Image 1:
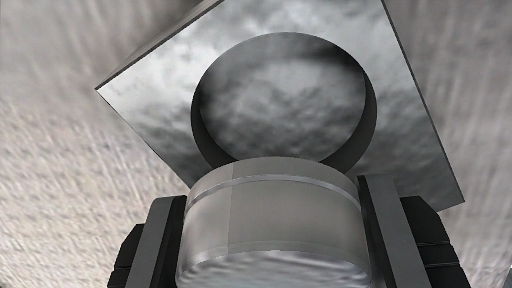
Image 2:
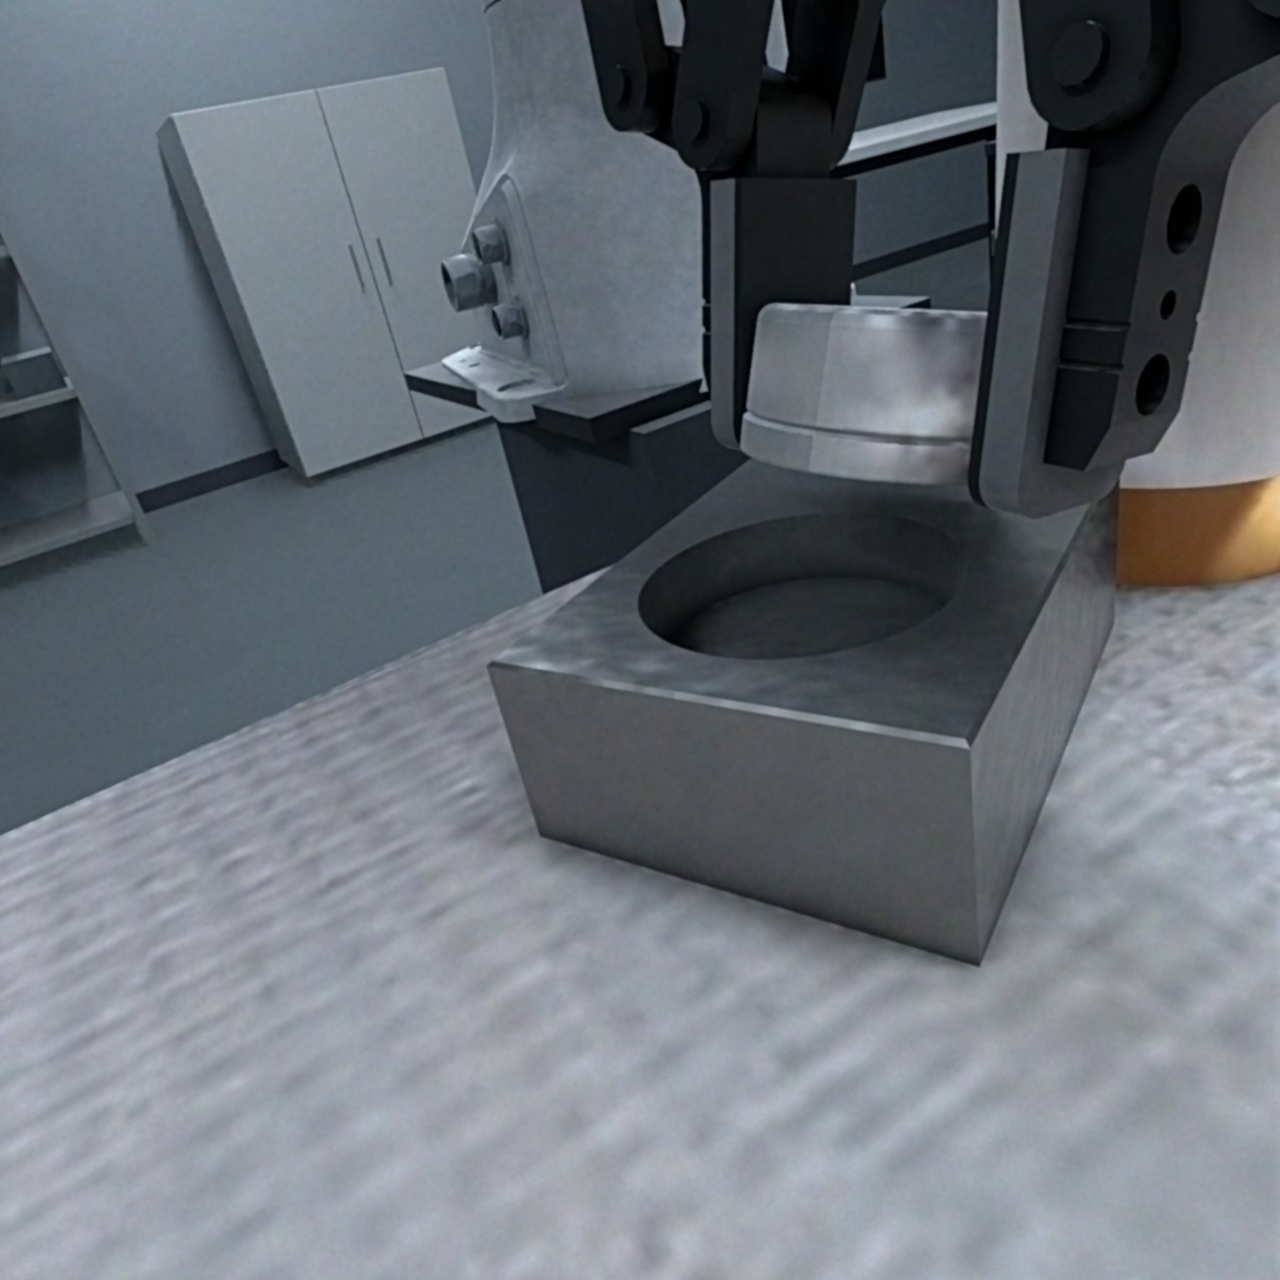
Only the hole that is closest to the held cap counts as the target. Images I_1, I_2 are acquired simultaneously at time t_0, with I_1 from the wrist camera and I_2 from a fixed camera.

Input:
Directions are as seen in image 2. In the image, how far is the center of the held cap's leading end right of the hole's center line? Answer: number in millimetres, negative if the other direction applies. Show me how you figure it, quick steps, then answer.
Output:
Leading end at (889, 457), hole at (796, 576)
Gap along the axis ≈ 13.1 mm
Pushed straight in, it lands at (896, 544)
Its miss has a component of 102.7 px right
Scale that way ≈ 7.22 px/mm
Offset = 102.7 / 7.22 = 14.2 mm
Final answer: 14.2

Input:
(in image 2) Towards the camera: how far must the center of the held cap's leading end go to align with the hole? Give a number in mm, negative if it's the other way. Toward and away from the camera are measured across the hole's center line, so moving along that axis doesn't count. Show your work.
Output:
Image 2: leading end at (889, 457), hole at (796, 576)
Image 1: leading end at (272, 209), hole at (282, 125)
Let g be the gap along the axis, d the offset away from image 2's camera, and s the offset to the right in image 2
s ≈ 14.2 mm
In image 2 it looks 14.4 mm out along the axis: 0.91 g + 0.42 d - 0.02 s = 14.4
In image 1 it looks -3.7 mm across the axis (right is positive): 0.78 d - 0.63 s = -3.7
Solving: g = 13.0 mm, d = 6.7 mm
Final answer: 6.7

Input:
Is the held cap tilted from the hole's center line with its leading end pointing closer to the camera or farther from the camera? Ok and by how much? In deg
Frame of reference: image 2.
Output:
10 deg closer

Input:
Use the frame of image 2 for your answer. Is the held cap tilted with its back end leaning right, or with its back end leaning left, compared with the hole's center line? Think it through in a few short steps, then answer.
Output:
Leading end at (889, 457)
10 mm back along its center line: (899, 381)
If it were straight, that would be at (883, 384)
The difference has a component of 16.5 px right
At about 7.84 px/mm, that's 16.5 / 7.84 = 2.1 mm
Its back end leans asin(2.1 / 10) = 12° that way, so its leading end points left
Final answer: Right
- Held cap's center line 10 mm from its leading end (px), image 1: (273, 249)
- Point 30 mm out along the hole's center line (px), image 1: (288, 213)
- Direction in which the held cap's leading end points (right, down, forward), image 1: [0.00, -0.75, 0.66]
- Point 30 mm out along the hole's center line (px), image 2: (767, 362)
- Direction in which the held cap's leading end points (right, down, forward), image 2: [-0.04, 0.94, 0.34]
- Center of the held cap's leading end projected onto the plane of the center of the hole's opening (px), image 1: (272, 175)
